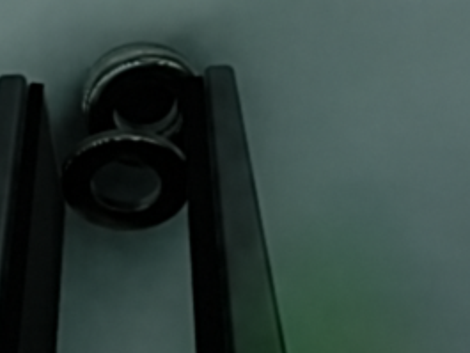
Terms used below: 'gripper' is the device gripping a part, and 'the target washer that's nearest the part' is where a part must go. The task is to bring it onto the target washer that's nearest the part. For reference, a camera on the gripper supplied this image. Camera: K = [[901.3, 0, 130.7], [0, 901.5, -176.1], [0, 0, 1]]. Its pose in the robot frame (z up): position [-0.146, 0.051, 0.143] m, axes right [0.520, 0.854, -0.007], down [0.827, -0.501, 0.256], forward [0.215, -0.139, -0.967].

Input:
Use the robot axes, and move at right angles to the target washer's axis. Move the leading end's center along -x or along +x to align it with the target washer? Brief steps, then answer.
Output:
Move right ≈ 3.2 mm, along [0.52, 0.85, 0.00]
Move to the far side ≈ -7.1 mm, along [0.85, -0.52, 0.00]
x: 3.2 × 0.52 + -7.1 × 0.85 = -4.4 mm
Answer: -x

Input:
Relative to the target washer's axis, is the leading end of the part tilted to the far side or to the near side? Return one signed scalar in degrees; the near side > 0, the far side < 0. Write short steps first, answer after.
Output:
If it were straight, the part would be seen about 36° from end-on
It's seen about 48° from end-on
Its rear end leans 48 - 36 = 12° to the far side, so its leading end points to the near side
Answer: 12

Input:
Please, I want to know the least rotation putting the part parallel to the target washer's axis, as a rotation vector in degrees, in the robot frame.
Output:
[-6, -10, 0]

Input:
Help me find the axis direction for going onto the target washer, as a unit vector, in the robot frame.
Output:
[0.00, 0.00, -1.00]

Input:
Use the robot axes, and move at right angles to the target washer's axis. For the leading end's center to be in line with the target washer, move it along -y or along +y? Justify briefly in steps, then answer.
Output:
Move right ≈ 3.2 mm, along [0.52, 0.85, 0.00]
Move to the far side ≈ -7.1 mm, along [0.85, -0.52, 0.00]
y: 3.2 × 0.85 + -7.1 × -0.52 = 6.4 mm
Answer: +y

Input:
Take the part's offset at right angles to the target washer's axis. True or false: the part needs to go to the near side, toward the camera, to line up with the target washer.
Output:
True

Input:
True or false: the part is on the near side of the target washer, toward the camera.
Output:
False
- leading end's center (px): [126, 175]
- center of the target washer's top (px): [147, 115]
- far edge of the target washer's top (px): [147, 170]
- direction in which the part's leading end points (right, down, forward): [0.01, -0.44, 0.90]
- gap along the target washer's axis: 5.1 mm
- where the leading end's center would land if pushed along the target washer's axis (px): [126, 155]
